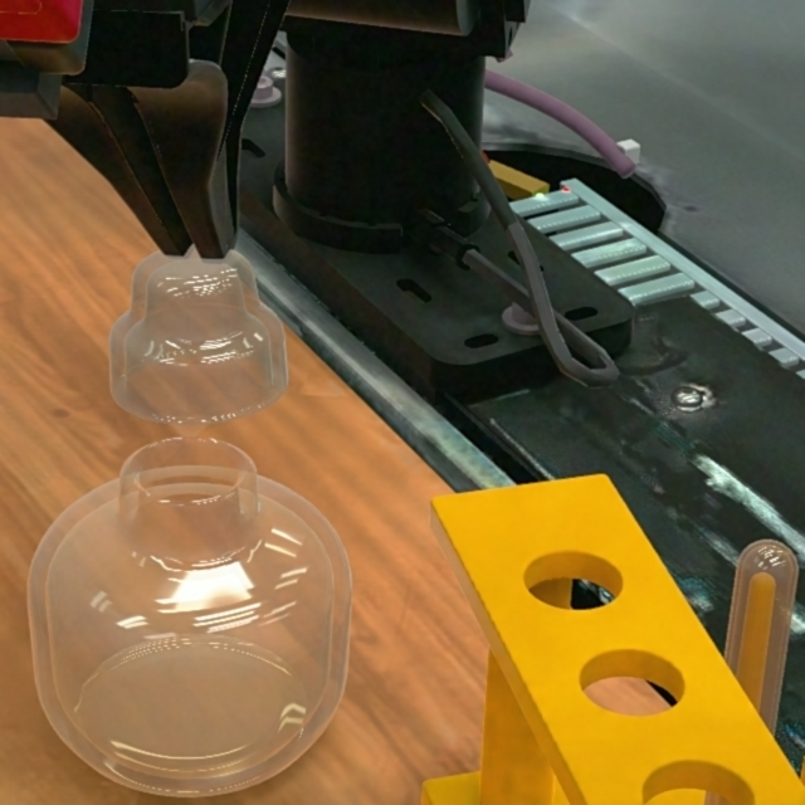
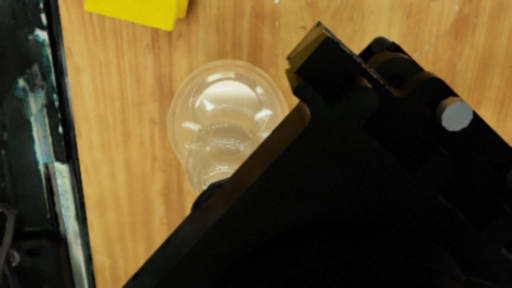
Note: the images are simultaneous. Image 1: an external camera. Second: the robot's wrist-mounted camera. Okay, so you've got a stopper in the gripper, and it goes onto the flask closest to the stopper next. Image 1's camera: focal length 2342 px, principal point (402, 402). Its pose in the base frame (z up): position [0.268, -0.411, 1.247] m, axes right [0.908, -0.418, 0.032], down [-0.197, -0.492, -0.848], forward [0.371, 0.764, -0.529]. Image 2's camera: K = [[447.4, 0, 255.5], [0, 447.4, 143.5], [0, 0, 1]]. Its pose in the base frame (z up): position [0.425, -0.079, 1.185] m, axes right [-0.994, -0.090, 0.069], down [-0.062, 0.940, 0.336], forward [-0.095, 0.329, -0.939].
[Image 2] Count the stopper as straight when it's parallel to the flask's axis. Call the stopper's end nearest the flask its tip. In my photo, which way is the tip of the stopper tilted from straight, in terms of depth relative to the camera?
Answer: Toward the camera

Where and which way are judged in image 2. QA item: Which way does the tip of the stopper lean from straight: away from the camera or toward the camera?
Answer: The tip leans 7° toward the camera.

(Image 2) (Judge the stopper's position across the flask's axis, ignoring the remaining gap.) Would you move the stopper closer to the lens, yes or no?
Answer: No

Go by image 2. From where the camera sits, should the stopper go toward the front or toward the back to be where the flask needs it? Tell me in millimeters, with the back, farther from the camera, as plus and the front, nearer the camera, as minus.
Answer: +0.7 mm

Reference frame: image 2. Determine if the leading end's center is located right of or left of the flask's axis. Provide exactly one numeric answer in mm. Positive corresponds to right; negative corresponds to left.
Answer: -2.8

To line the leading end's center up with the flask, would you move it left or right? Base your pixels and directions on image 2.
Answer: Right

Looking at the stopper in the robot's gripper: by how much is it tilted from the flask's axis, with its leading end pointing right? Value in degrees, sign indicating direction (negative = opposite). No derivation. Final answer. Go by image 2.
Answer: 1
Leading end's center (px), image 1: (199, 387)
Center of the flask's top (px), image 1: (188, 468)
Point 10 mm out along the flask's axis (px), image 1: (187, 431)
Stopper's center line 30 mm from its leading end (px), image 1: (192, 261)
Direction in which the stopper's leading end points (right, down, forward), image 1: [0.02, 0.90, 0.44]
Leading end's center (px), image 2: (225, 156)
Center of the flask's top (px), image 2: (230, 143)
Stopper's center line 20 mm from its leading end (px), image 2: (225, 177)
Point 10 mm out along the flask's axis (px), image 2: (230, 150)
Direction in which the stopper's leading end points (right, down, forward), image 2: [-0.06, -0.44, 0.90]
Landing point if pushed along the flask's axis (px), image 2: (225, 142)
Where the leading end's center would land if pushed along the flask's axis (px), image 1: (201, 467)

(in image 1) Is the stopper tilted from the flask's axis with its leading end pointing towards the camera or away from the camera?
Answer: Towards

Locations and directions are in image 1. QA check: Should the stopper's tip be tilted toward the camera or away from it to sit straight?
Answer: The tip should be tilted 6° away from the camera.
